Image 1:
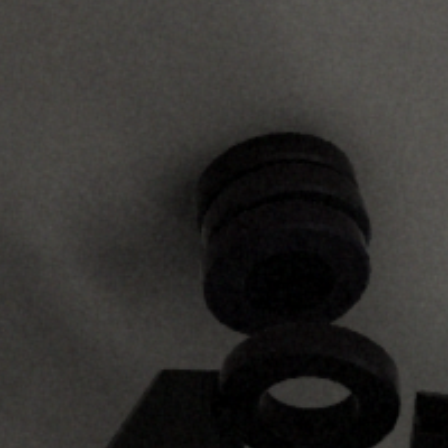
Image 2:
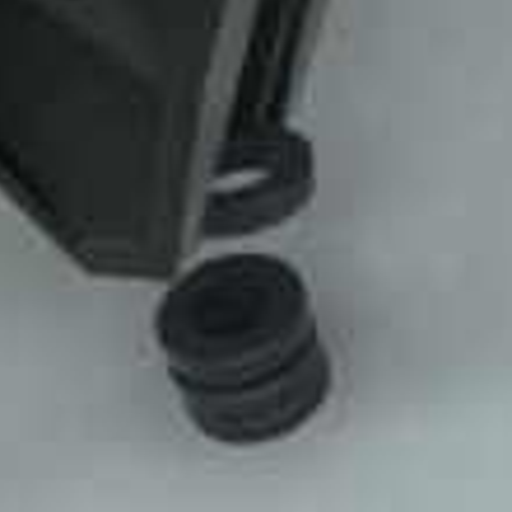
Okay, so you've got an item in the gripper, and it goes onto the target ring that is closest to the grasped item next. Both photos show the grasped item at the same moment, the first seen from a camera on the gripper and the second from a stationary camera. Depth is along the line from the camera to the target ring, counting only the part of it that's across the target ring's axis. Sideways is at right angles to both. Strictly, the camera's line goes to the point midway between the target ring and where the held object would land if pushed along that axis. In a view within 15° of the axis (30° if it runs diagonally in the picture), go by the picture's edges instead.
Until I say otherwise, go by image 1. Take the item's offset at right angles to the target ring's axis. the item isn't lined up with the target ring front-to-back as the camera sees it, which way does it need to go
back, away from the camera
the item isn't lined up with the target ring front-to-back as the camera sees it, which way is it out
forward, toward the camera
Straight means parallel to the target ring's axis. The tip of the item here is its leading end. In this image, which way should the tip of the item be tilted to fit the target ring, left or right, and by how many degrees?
Left, 11 degrees
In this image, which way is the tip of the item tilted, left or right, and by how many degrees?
Right, 11 degrees
